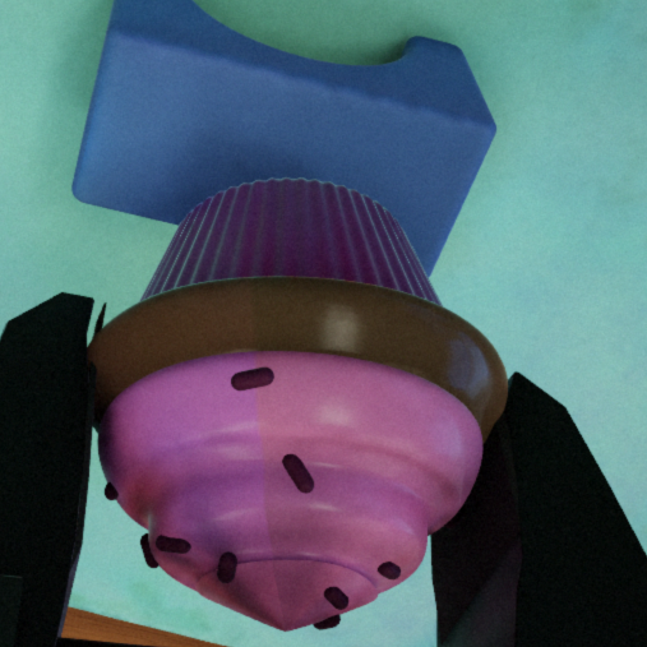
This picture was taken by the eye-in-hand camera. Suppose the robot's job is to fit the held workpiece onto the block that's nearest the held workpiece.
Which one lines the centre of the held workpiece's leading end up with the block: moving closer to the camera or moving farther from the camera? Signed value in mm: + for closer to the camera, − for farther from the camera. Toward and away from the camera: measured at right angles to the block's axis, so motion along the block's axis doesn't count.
0.3
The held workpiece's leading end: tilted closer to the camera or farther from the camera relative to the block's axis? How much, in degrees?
20° closer
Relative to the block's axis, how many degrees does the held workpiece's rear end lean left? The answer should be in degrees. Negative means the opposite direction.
3
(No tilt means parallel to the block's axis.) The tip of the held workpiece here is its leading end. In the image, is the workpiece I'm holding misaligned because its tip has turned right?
Yes
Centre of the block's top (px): x=282, y=169
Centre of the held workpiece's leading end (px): x=289, y=242
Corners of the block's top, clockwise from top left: x=115, y=33, x=501, y=129, x=427, y=288, x=74, y=207
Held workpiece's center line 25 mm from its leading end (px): x=288, y=411
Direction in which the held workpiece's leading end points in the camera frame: [0.05, -0.79, 0.61]
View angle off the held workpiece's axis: 55°
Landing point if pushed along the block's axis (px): x=284, y=170
